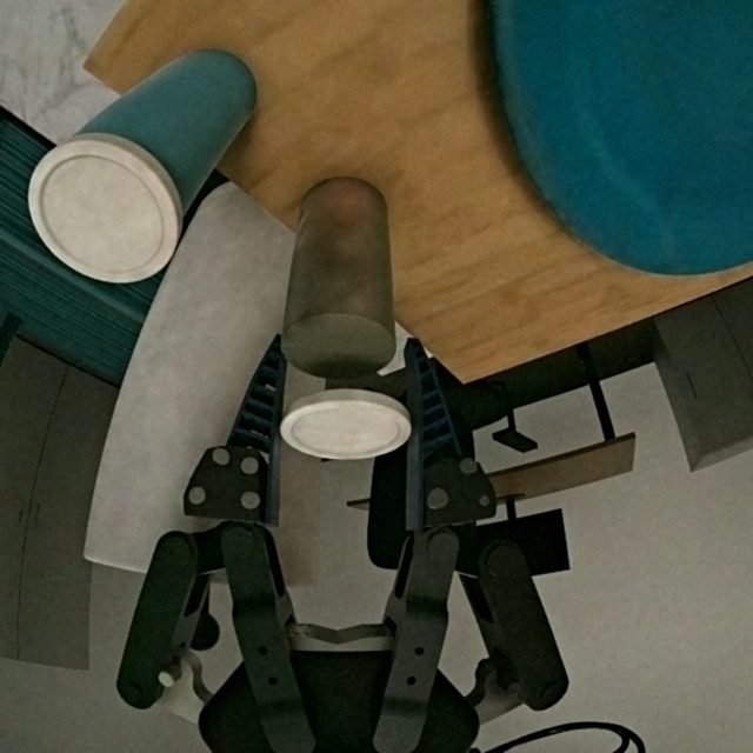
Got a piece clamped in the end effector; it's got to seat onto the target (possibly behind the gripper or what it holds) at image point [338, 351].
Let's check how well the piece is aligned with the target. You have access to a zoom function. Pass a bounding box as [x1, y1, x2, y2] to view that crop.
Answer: [220, 260, 470, 510]
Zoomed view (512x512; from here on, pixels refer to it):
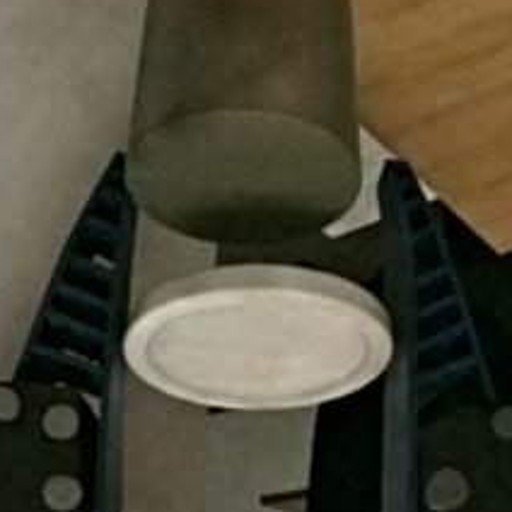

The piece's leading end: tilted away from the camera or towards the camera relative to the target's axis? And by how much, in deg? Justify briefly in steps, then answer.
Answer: If it were straight, the piece would be seen about 66° from end-on
It's seen about 62° from end-on
Its tail end leans 66 - 62 = 4° towards the camera, so its leading end points away from the camera
So: 4° away

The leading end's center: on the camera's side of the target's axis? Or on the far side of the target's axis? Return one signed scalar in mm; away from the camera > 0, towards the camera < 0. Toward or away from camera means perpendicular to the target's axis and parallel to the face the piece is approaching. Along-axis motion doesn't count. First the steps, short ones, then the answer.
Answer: Leading end at (258, 332), target at (243, 187)
Gap along the axis ≈ 20.8 mm
Pushed straight on, it lands at (259, 221)
Its miss has a component of 33.4 px away from the camera
Scale that way ≈ 3.25 px/mm
Offset = 33.4 / 3.25 = 10.3 mm
So: 10.3

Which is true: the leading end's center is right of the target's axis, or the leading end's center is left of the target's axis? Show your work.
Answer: Leading end at (258, 332), target at (243, 187)
Gap along the axis ≈ 20.8 mm
Pushed straight on, it lands at (259, 221)
Its miss has a component of 16.5 px right
Scale that way ≈ 5.98 px/mm
Offset = 16.5 / 5.98 = 2.8 mm
So: right

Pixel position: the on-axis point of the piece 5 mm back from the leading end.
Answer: (258, 360)
